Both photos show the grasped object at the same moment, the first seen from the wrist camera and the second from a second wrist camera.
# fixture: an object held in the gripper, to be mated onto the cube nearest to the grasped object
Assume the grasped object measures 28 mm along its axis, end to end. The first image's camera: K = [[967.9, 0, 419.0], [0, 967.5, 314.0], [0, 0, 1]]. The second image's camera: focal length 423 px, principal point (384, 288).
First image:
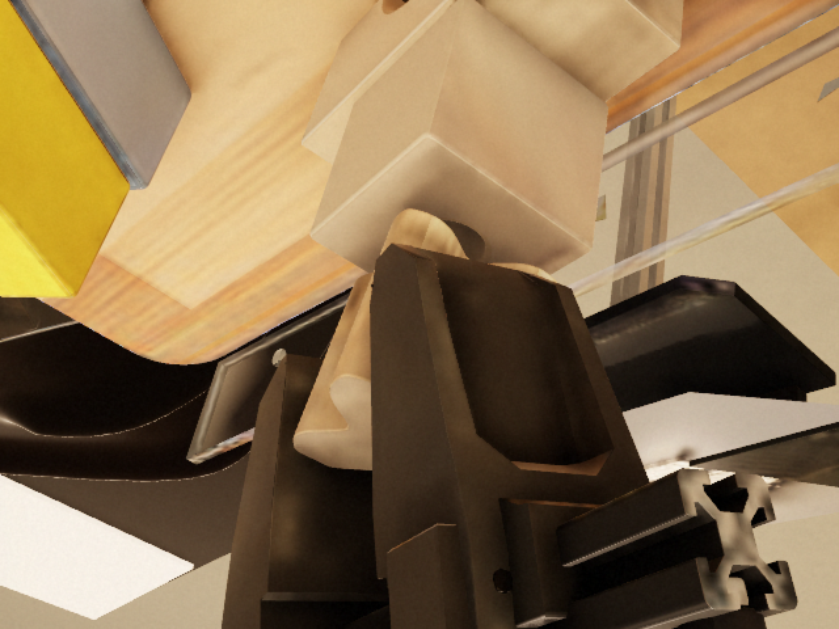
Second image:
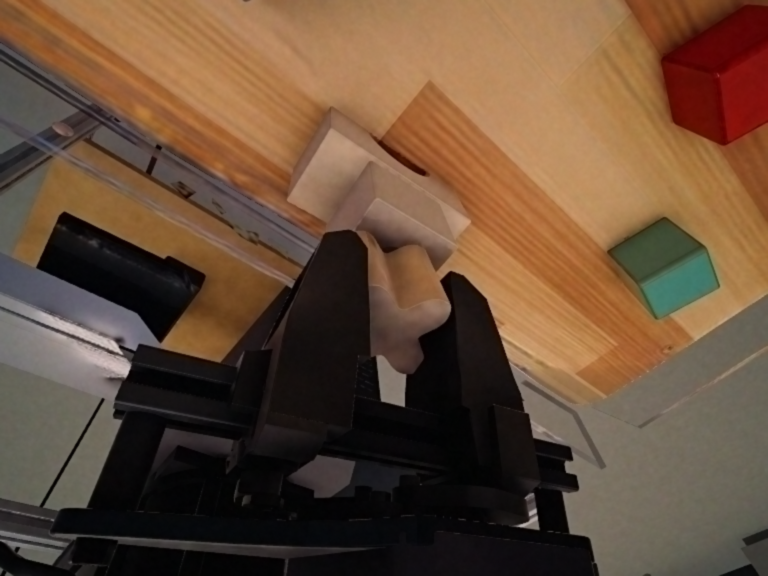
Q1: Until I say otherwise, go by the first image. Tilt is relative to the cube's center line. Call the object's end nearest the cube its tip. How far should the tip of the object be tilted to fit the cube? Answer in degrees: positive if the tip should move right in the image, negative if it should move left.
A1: -4°

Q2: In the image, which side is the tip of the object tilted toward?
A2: Right

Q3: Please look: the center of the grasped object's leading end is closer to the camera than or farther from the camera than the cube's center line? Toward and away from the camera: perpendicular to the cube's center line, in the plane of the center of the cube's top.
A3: Farther

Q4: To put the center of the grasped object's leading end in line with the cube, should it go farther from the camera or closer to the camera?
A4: Closer

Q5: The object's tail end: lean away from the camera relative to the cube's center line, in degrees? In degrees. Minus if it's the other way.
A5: -2

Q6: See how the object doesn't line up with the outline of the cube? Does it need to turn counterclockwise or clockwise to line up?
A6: clockwise
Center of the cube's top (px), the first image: (445, 244)
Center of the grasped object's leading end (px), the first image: (451, 287)
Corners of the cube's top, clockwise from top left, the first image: (304, 238), (426, 133), (597, 252), (459, 331)
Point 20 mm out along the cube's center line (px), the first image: (416, 362)
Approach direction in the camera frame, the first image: [0.20, -0.80, 0.57]
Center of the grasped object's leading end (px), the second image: (376, 273)
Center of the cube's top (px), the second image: (390, 260)
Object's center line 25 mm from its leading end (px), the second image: (389, 326)
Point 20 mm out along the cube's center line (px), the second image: (398, 302)
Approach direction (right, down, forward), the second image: [-0.09, -0.60, 0.79]
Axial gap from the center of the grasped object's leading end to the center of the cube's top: 3.8 mm
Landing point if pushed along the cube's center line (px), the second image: (375, 266)
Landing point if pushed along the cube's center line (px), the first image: (456, 266)

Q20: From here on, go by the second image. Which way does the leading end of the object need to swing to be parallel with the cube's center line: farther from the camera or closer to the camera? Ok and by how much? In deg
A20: Closer, 3°

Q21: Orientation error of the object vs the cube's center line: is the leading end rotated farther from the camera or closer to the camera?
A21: Farther
